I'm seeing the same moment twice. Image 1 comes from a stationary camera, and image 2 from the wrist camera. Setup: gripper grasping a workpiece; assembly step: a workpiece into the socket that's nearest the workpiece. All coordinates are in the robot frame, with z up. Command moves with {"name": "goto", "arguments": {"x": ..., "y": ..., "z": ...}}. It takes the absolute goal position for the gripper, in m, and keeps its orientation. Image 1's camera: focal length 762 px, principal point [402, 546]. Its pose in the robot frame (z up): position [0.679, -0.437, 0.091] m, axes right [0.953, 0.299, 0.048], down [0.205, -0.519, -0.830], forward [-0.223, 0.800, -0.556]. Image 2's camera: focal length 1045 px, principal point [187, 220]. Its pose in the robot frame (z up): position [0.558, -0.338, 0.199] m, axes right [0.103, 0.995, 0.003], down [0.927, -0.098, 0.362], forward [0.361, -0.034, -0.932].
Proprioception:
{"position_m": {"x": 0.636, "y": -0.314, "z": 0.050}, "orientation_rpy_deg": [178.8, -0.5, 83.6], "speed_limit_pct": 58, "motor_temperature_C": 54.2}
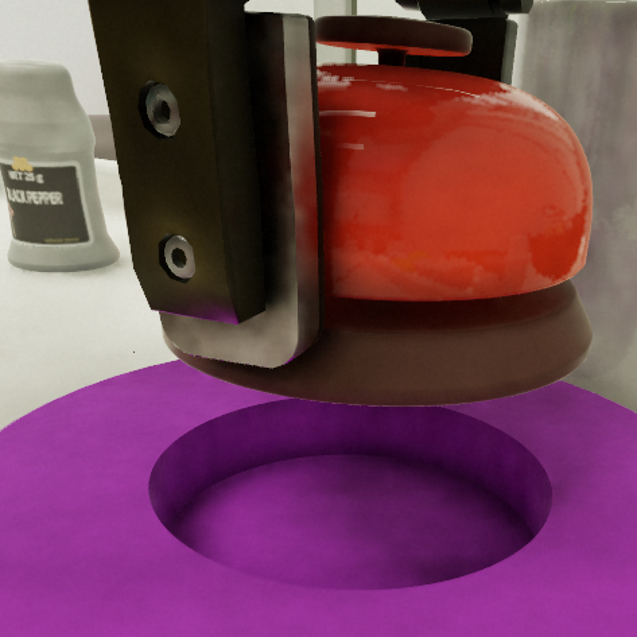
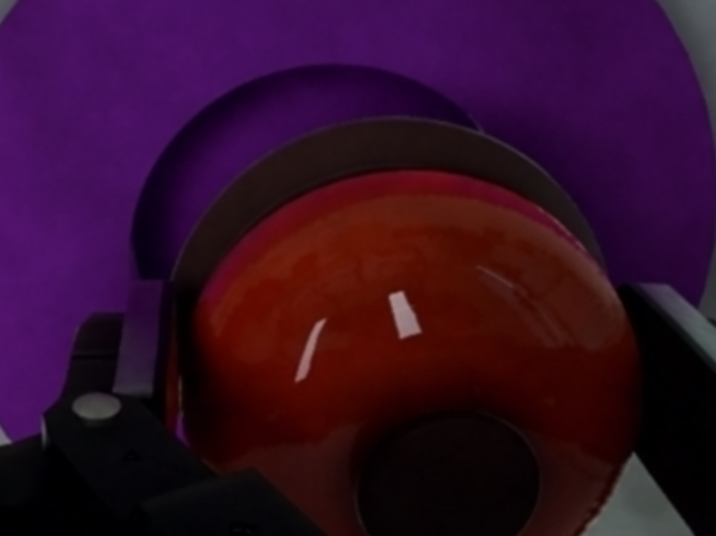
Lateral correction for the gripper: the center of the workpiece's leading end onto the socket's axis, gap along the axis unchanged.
{"name": "goto", "arguments": {"x": 0.634, "y": -0.320, "z": 0.050}}
